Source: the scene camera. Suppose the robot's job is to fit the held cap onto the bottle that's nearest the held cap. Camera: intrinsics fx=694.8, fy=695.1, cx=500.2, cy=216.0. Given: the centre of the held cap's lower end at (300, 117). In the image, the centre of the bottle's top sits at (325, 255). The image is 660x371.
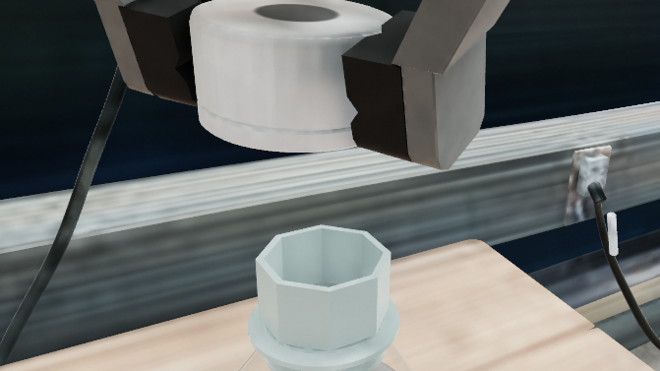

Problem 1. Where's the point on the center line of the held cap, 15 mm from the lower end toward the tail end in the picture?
(297, 27)
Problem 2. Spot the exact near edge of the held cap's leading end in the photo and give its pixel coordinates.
(299, 153)
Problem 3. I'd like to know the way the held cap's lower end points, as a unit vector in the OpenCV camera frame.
[-0.10, 0.89, 0.45]
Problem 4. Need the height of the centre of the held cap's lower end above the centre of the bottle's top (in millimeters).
31.9 mm
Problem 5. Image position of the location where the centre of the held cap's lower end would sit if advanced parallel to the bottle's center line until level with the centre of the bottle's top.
(305, 277)
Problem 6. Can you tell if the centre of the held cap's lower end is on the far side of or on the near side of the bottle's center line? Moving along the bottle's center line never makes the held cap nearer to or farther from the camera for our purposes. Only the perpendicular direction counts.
near side
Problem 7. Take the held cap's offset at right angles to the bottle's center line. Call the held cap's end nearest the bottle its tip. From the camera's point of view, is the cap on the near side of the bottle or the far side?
The near side.
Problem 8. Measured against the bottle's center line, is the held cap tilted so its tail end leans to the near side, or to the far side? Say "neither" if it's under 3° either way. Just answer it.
neither
